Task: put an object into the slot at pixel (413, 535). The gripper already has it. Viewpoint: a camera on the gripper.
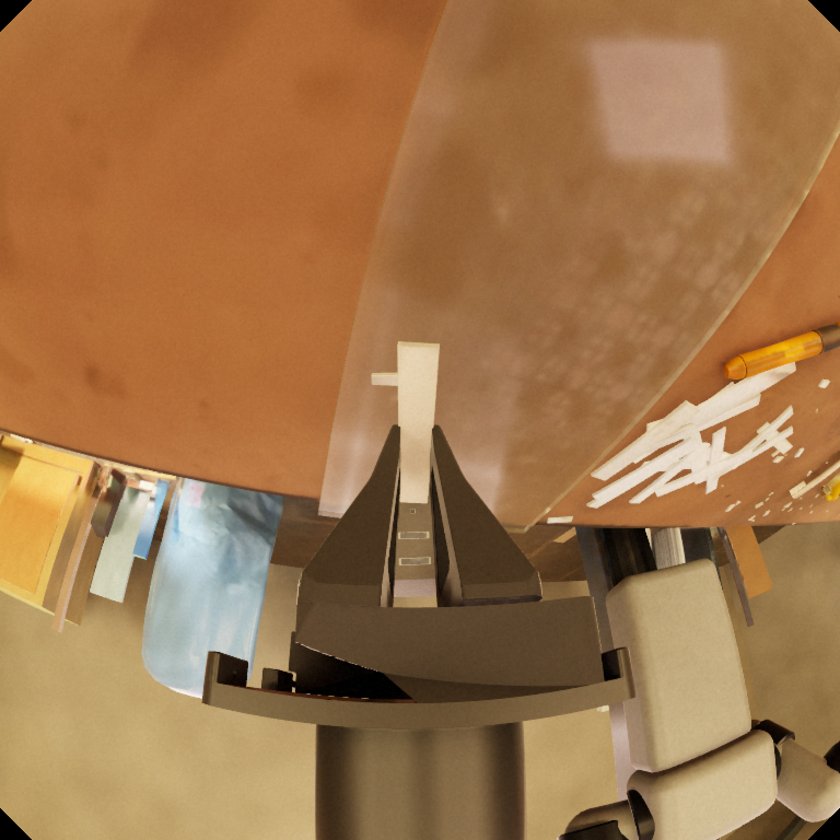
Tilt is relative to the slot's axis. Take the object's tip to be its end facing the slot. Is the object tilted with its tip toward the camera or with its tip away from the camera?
It's tilted 5° with its tip toward the camera.
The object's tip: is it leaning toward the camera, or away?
toward
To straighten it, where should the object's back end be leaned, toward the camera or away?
It should be leaned toward the camera.
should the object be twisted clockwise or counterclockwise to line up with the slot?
counterclockwise
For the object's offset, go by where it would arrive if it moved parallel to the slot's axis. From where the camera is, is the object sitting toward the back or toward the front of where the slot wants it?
back
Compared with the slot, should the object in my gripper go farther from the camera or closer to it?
It should go closer to the camera.
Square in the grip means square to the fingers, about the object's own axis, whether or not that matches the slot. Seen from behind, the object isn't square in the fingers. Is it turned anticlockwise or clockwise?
clockwise
